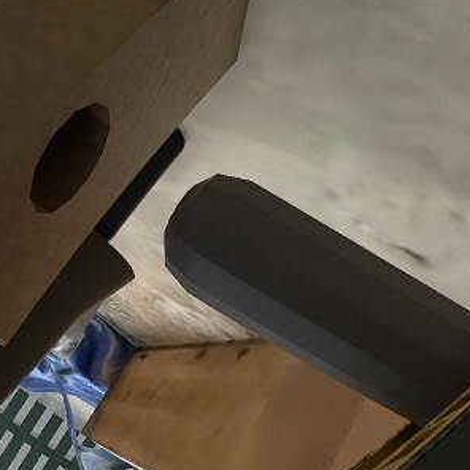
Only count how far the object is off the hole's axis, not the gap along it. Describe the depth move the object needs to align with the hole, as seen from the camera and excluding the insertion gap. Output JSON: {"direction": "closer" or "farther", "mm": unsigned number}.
{"direction": "farther", "mm": 2.2}
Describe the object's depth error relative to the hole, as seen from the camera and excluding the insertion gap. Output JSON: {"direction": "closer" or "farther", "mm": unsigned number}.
{"direction": "closer", "mm": 2.2}
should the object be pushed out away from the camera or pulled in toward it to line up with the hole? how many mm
pushed out away from the camera, 2.2 mm
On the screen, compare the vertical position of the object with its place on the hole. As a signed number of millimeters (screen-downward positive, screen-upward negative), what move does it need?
+2.6 mm
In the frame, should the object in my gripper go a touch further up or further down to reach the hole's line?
down
